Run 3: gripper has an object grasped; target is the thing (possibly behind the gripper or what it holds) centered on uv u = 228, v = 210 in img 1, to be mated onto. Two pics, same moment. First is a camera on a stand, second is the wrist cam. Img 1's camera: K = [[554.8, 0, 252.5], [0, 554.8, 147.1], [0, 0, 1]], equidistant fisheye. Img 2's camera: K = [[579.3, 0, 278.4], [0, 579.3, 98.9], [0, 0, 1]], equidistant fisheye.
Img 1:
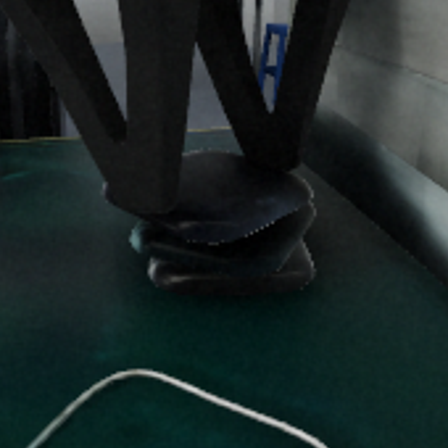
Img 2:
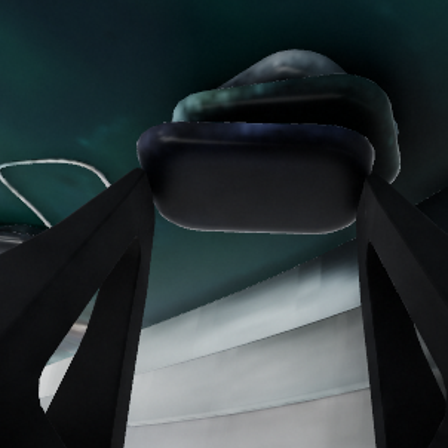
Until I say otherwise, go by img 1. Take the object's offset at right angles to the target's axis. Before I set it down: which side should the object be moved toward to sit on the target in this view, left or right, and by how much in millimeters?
Right, 4.4 millimeters

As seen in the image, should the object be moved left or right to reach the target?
Right

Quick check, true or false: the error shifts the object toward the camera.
True

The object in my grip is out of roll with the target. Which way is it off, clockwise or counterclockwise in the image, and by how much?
Clockwise, by 15.2°.

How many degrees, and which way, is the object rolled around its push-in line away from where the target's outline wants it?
15.2° clockwise.

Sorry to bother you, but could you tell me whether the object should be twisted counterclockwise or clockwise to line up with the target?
Counterclockwise

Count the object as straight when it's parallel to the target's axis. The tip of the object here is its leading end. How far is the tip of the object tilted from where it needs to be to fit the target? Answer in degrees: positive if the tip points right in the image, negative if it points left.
-4.6°
